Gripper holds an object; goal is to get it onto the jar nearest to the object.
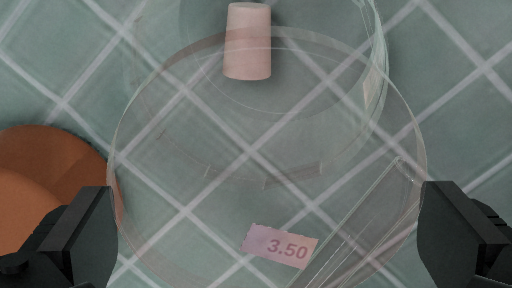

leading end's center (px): (266, 173)
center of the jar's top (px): (251, 78)
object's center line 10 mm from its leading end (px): (267, 194)
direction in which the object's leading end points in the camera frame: [-0.02, -0.47, 0.88]
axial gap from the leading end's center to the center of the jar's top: 20 mm
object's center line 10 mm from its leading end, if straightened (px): (261, 192)
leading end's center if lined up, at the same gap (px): (240, 102)
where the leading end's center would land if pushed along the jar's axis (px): (273, 143)

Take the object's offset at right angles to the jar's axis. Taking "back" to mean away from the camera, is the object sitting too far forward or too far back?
too far back

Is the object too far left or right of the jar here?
right

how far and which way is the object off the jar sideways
13 mm right

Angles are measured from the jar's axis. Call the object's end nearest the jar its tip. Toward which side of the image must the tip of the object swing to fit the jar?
Right
